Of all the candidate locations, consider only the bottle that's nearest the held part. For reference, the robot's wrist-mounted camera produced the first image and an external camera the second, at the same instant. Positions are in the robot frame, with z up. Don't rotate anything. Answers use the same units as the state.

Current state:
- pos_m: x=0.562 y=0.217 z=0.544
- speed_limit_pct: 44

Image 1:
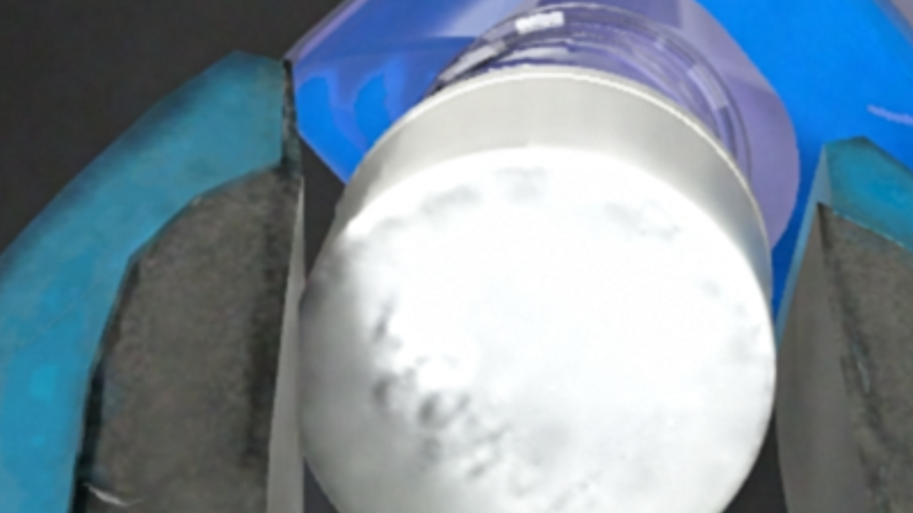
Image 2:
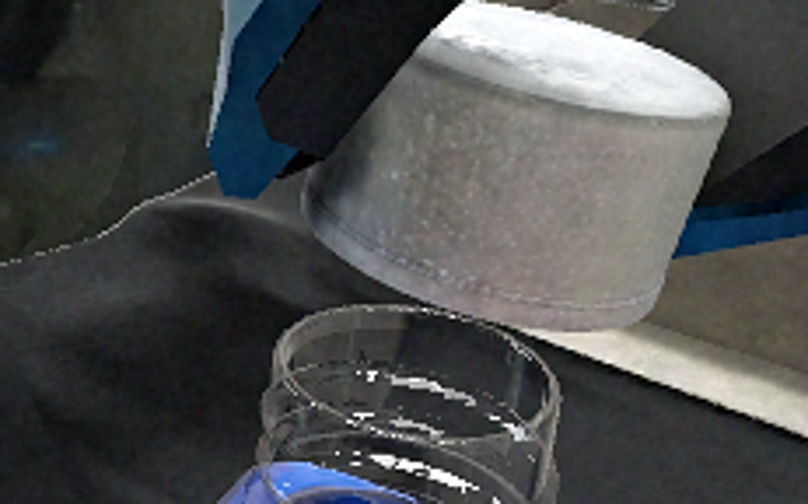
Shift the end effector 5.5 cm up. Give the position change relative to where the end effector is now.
x=0.000 y=0.000 z=0.055
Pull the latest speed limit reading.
44%
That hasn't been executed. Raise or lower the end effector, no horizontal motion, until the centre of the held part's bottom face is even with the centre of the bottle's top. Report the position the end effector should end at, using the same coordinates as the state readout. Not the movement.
x=0.562 y=0.217 z=0.527
